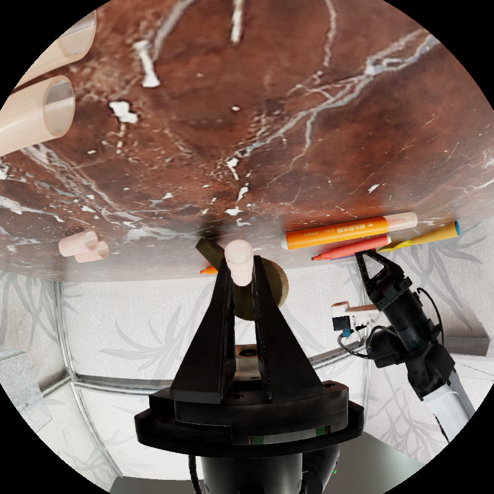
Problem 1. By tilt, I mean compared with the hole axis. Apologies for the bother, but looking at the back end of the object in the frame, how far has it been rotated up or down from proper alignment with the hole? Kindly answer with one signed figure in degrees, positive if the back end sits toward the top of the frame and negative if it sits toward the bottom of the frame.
+18°

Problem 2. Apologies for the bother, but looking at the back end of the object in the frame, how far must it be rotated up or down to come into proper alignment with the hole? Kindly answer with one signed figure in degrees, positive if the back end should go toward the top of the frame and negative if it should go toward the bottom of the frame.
-18°

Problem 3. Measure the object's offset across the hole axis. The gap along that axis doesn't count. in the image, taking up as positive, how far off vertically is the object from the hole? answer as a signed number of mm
+9 mm

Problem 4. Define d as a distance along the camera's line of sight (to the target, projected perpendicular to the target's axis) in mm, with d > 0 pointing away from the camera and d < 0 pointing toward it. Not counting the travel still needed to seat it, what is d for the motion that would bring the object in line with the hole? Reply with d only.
-1

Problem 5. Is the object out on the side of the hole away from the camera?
Yes

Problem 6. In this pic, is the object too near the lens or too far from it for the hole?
Too far

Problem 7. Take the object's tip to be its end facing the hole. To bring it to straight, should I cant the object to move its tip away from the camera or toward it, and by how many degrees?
Tip toward the camera, 21°
